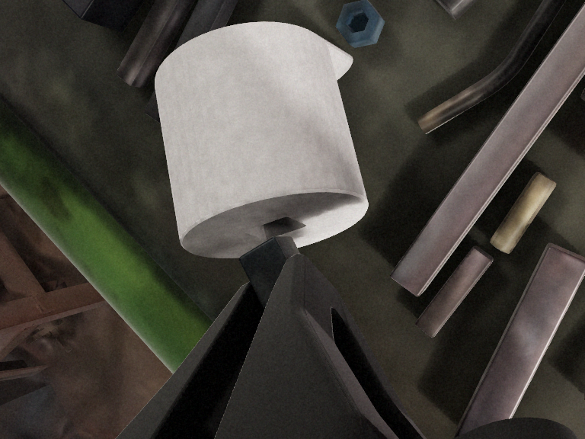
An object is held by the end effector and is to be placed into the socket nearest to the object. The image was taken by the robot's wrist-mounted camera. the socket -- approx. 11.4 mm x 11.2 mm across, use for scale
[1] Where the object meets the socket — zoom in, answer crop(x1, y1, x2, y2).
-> crop(200, 140, 370, 310)
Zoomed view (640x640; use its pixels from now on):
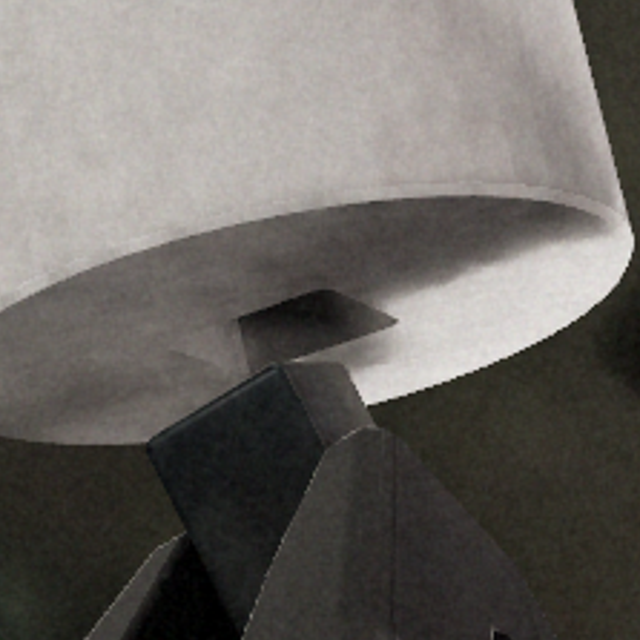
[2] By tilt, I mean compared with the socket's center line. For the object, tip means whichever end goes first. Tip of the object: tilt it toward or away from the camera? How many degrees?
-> Away, 5°
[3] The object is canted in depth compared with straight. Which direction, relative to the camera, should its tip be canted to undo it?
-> Away from the camera
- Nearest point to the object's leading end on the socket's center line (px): [303, 422]
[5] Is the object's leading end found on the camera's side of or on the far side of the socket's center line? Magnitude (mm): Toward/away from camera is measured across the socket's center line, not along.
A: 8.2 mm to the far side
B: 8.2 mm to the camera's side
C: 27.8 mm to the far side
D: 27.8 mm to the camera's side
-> B
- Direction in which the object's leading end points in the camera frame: [-0.46, -0.87, 0.19]
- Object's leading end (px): [242, 398]
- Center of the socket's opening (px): [284, 333]
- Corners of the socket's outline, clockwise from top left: [159, 344], [325, 286], [405, 322], [247, 375]
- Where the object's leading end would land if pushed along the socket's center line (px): [223, 304]
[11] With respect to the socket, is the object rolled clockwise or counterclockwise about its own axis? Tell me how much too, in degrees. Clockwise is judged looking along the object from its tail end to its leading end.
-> Clockwise, 1 degree
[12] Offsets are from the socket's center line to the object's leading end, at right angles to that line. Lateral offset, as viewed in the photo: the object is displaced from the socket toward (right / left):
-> Left
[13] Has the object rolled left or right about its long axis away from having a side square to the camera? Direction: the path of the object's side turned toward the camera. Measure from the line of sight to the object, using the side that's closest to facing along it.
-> Left
